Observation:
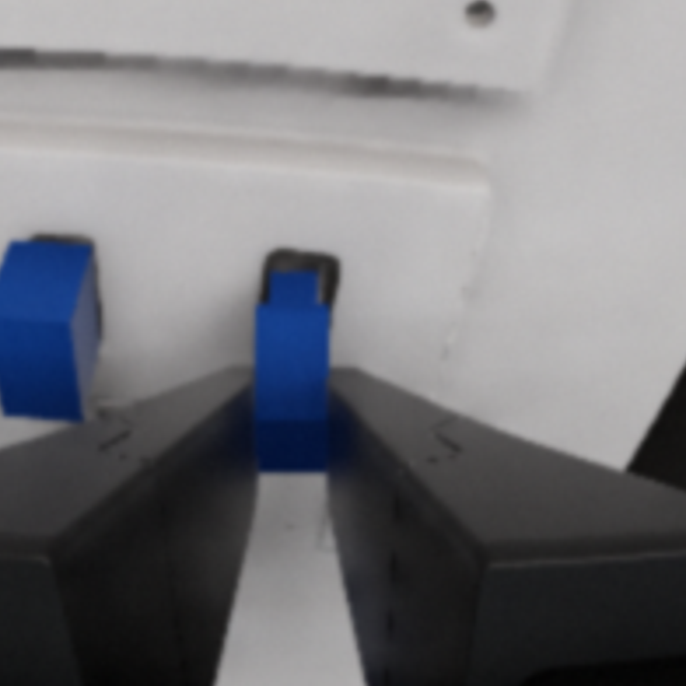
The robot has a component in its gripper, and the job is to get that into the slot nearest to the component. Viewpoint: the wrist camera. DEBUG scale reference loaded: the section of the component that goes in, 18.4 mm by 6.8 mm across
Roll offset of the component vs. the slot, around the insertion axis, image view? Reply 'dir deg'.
ccw 6.1

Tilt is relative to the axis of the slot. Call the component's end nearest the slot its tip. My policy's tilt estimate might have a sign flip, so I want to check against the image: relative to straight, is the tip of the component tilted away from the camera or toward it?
The tip is tilted away from the camera.

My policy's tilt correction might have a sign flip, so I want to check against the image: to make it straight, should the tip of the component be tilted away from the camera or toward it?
The tip should be tilted toward the camera.

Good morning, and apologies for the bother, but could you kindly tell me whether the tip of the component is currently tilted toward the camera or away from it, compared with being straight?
Away
